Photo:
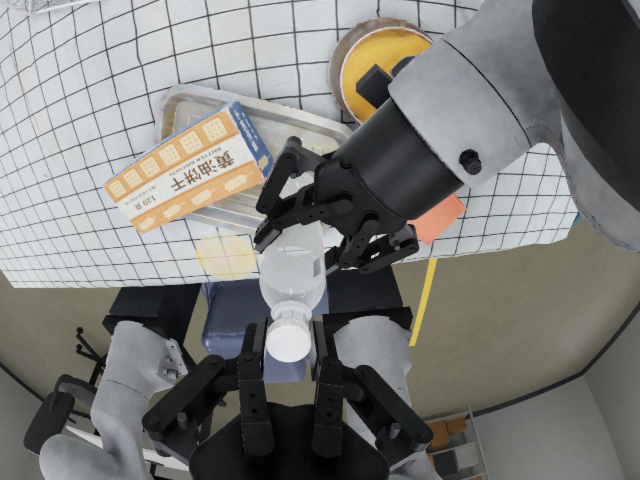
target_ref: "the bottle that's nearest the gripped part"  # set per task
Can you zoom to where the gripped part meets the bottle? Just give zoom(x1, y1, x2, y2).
zoom(250, 310, 350, 410)
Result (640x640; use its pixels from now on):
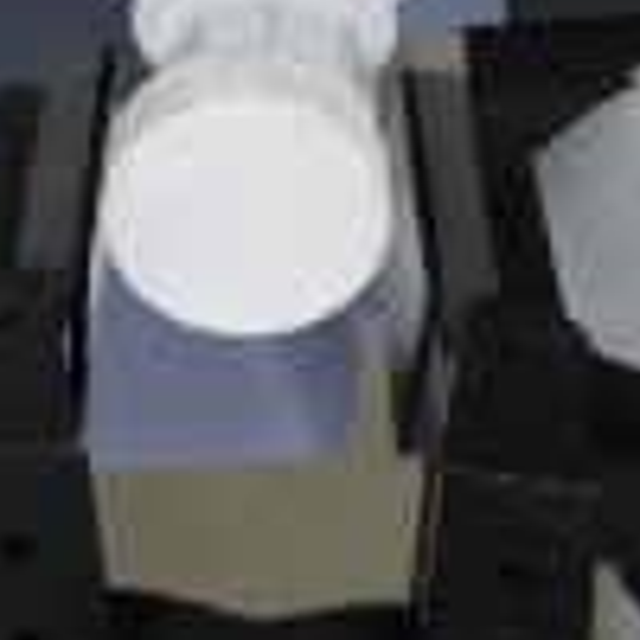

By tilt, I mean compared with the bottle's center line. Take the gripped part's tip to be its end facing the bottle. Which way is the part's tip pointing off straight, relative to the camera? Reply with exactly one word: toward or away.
away

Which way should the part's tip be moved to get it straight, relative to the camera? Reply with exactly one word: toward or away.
toward

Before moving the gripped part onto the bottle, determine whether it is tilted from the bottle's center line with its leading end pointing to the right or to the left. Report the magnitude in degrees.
Left, 1°

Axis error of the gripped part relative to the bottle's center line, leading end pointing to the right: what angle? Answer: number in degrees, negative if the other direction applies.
-1

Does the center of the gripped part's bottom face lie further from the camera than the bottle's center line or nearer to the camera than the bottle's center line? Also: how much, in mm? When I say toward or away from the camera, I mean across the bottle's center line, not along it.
Nearer, 7.1 mm

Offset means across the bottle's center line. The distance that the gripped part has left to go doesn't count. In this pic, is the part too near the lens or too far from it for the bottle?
Too near
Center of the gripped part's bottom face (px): [246, 164]
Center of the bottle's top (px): [269, 114]
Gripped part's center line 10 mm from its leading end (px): [246, 215]
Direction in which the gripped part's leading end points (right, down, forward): [-0.09, -0.24, 0.97]
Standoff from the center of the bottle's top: 11.9 mm
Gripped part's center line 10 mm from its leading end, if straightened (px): [244, 243]
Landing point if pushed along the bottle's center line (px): [250, 75]
